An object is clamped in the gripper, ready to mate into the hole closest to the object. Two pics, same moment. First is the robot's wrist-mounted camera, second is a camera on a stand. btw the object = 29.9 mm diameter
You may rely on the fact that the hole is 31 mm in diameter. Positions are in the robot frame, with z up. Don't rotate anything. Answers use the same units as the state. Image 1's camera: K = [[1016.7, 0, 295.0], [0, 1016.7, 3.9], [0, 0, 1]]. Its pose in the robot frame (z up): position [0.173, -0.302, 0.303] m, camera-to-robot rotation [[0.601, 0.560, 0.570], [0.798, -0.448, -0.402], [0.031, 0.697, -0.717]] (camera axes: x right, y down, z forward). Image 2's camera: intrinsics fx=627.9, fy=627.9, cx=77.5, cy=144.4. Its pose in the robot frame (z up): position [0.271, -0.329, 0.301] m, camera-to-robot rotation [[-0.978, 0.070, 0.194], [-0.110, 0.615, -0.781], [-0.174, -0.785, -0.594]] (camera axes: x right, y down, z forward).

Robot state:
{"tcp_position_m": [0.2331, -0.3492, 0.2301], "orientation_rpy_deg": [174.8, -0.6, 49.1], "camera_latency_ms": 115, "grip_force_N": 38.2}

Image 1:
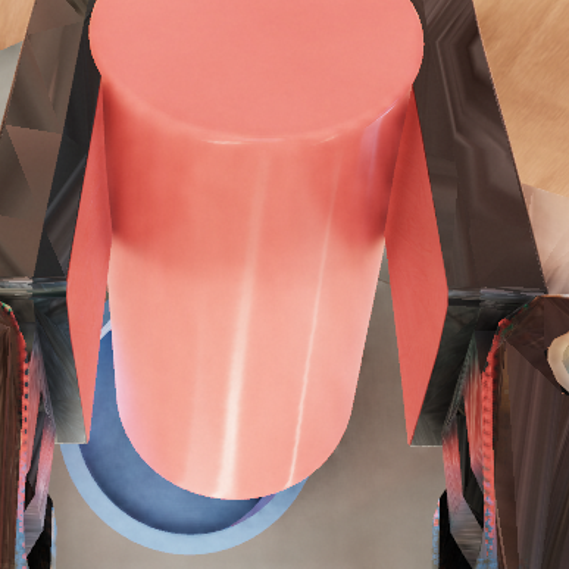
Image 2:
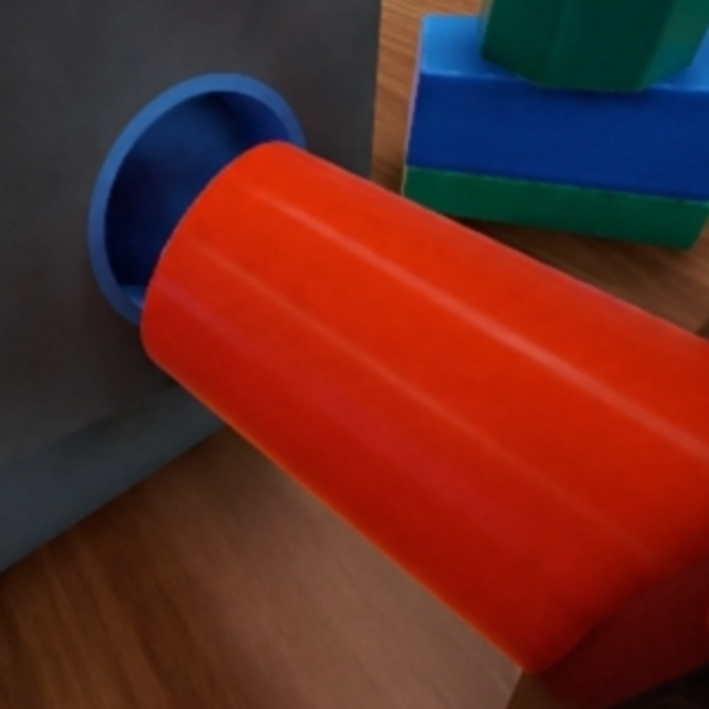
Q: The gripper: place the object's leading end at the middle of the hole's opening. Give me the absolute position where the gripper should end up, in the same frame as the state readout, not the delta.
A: [0.2345, -0.3574, 0.2296]
